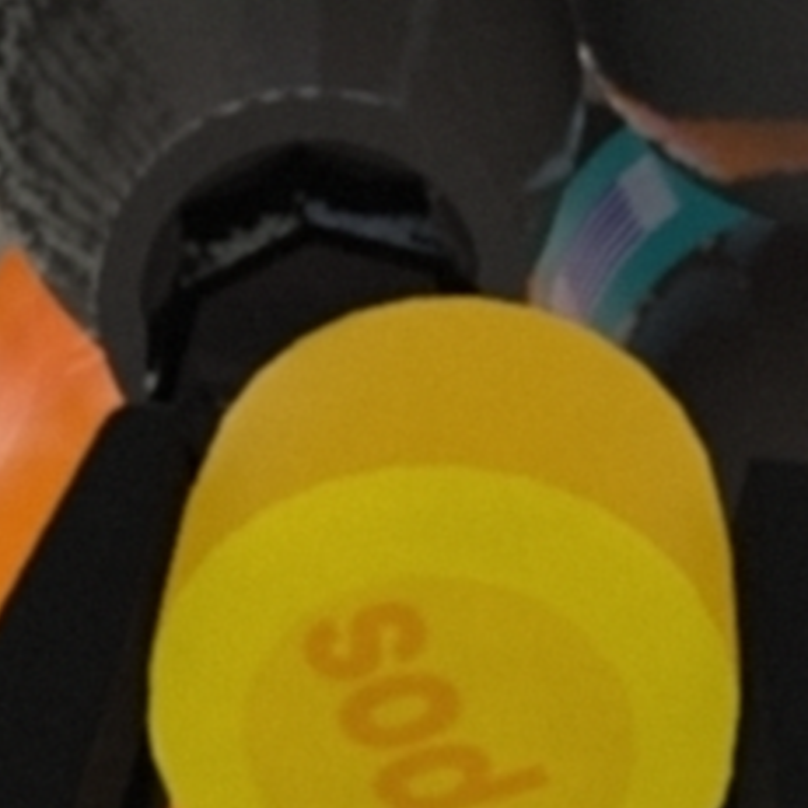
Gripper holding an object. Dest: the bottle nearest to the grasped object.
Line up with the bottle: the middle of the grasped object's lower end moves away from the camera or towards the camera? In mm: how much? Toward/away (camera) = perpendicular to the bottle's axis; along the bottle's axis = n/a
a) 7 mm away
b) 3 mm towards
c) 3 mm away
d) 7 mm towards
c
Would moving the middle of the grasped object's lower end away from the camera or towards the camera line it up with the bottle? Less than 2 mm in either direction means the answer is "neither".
Away
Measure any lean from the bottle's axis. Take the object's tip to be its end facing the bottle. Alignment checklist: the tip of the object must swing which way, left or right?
left
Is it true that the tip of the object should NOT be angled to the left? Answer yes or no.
no
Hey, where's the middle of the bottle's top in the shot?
[327, 392]
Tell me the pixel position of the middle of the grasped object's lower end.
[456, 535]
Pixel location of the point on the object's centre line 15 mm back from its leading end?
[443, 693]
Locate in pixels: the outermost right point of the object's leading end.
[720, 503]
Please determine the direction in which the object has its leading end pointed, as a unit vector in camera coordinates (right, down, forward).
[0.08, -0.49, 0.87]
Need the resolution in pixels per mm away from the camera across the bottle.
14.3
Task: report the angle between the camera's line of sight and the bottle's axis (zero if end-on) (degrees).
24.4°
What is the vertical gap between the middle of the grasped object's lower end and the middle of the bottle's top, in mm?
28 mm
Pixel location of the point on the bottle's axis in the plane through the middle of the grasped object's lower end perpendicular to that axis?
[362, 609]
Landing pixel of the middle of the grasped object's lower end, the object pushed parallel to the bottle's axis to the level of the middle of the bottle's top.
[406, 328]
